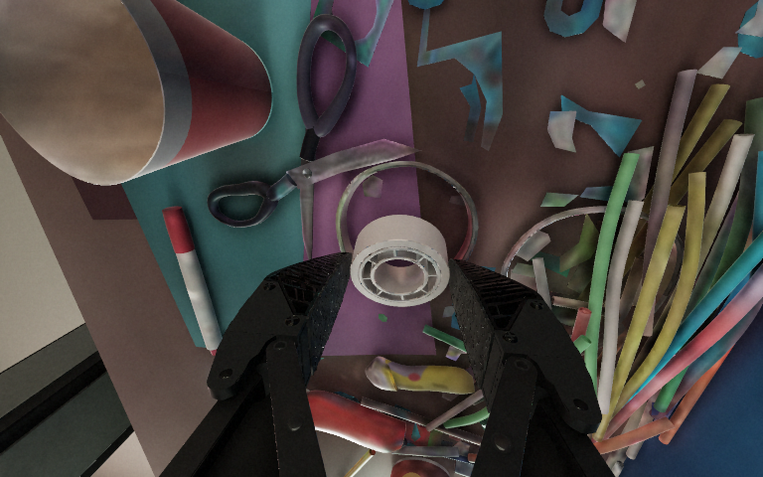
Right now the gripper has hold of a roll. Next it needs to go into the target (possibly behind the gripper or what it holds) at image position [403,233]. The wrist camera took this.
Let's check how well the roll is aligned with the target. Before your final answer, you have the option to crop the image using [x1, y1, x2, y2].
[290, 70, 520, 300]
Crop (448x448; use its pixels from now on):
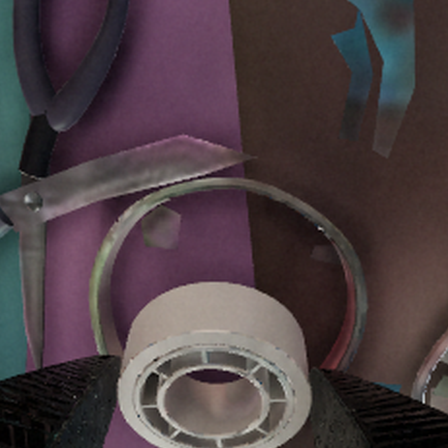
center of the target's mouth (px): (221, 319)
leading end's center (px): (215, 352)
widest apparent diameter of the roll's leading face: 177 px
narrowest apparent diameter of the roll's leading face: 128 px
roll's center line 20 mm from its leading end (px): (212, 403)
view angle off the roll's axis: 43°
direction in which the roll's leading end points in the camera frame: [0.08, -0.65, 0.75]
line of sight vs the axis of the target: 22°
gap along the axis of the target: 12.3 mm
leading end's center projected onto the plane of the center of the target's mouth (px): (219, 335)
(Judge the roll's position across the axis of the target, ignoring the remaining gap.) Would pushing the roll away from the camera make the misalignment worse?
Yes
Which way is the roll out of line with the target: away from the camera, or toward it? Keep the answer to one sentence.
It is out of line away from the camera.
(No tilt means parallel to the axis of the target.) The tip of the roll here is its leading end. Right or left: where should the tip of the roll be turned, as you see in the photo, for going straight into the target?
right
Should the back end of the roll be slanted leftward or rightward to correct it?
It should be slanted leftward.
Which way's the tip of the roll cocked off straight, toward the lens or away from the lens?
Toward
